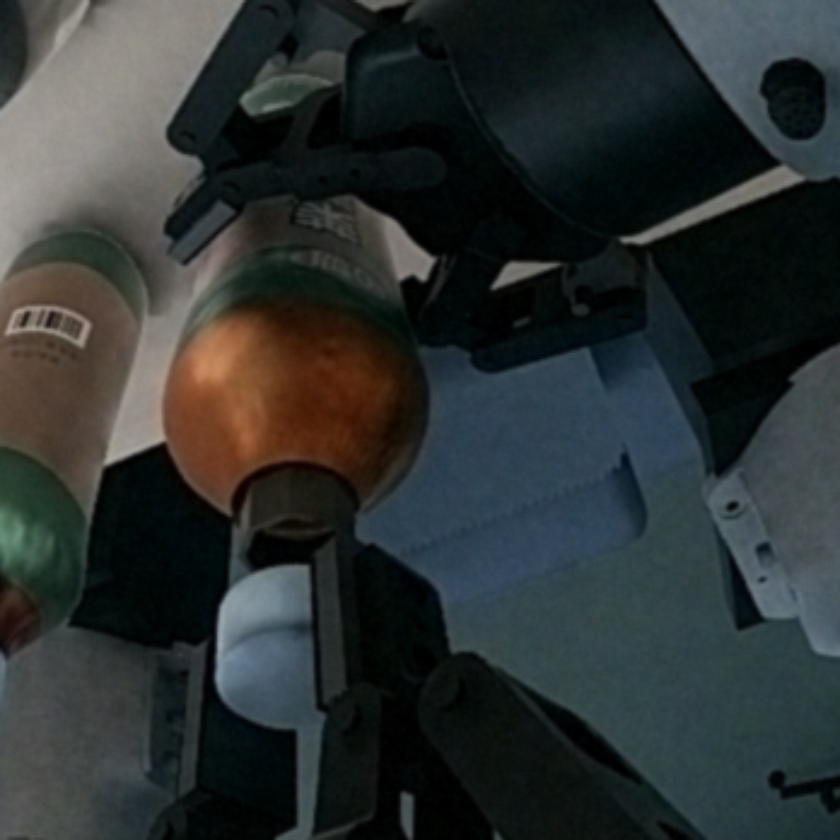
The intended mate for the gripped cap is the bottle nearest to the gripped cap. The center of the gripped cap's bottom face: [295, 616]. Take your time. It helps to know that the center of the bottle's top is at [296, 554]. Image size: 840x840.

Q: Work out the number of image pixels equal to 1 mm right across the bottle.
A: 4.9
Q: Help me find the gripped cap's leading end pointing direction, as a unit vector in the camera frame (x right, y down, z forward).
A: [-0.05, -0.59, 0.81]
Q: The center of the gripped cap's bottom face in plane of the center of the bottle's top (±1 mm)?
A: No
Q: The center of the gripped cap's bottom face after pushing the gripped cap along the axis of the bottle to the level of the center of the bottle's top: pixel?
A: [296, 554]
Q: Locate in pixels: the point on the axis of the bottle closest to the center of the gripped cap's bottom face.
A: [296, 616]
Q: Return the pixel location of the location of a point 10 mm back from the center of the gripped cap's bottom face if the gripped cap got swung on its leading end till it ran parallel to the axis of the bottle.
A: [295, 658]
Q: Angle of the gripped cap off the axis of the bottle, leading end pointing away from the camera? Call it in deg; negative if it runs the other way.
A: 4
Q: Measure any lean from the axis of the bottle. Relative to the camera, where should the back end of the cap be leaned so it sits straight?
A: Away from the camera
